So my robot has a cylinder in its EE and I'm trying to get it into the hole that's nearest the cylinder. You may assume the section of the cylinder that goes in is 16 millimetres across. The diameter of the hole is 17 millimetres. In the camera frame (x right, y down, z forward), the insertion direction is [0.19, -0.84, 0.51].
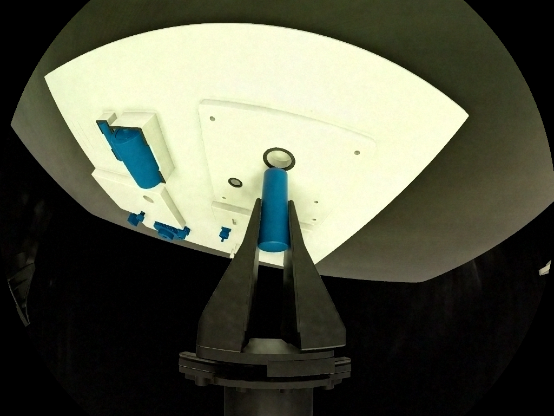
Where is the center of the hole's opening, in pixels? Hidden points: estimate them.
[278, 160]
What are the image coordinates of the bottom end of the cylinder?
[275, 175]
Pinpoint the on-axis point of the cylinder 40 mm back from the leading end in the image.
[273, 231]
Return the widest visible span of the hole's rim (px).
26 px
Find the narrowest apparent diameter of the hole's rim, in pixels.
18 px
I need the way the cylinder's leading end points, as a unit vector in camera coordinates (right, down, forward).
[0.02, -0.85, 0.52]
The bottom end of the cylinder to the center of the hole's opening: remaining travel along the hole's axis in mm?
10.7 mm
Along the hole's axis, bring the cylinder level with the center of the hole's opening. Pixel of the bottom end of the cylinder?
[278, 163]
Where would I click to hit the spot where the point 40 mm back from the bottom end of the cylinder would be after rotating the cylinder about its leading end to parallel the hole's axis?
[261, 230]
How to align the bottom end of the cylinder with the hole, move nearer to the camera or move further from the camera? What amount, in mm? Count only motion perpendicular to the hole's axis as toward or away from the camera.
Nearer, 3.5 mm
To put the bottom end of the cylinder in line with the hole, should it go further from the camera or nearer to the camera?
Nearer
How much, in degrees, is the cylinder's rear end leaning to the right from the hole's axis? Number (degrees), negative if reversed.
10
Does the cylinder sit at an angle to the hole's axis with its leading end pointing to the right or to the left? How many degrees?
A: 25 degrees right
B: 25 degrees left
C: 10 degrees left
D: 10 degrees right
C
